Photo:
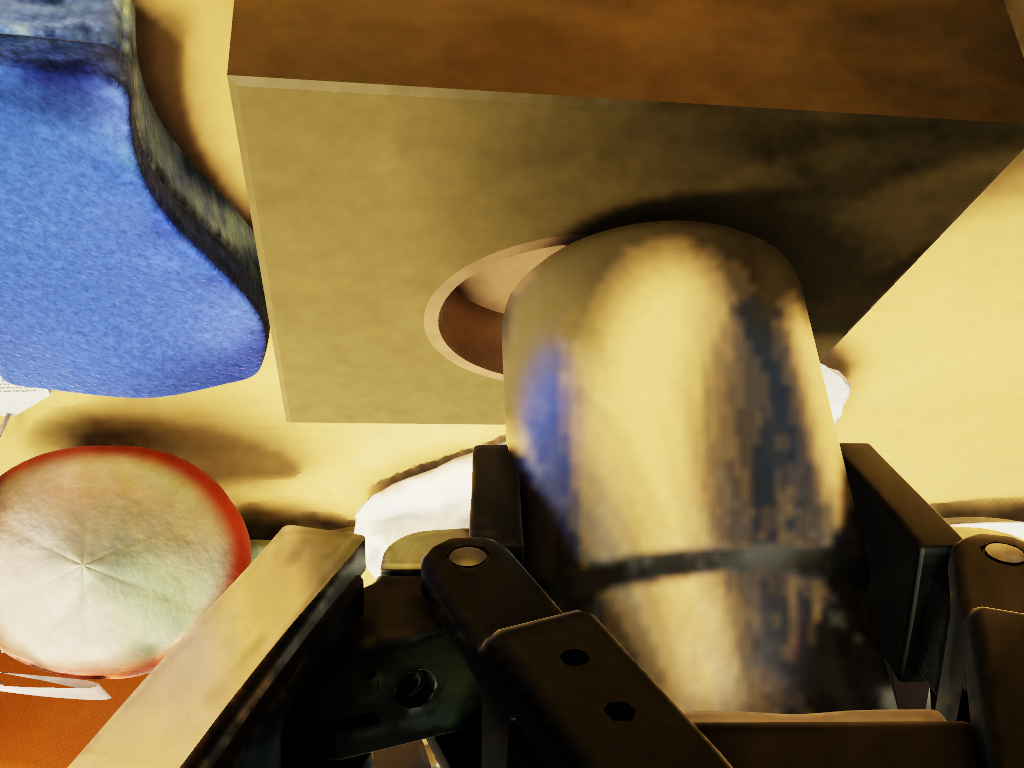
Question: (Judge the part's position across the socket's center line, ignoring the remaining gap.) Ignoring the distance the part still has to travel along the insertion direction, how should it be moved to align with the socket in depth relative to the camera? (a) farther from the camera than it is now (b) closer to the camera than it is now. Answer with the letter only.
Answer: a
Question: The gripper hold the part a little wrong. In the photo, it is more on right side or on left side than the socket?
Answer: Right side
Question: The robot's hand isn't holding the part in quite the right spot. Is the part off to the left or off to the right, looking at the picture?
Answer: It's off to the right.
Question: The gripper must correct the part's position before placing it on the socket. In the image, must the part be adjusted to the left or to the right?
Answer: To the left
